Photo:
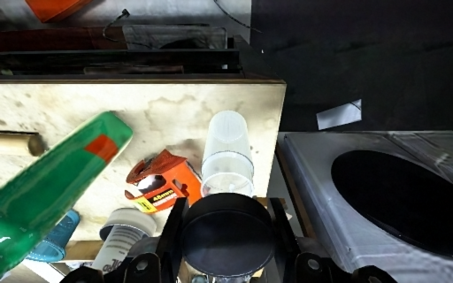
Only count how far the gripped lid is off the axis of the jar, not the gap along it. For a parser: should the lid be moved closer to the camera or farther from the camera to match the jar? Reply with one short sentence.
It should be moved farther from the camera.
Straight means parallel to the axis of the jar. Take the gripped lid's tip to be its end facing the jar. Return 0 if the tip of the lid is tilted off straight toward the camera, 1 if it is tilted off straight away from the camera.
1
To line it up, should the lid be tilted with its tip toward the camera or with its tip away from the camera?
Tilt it 11° with its tip toward the camera.
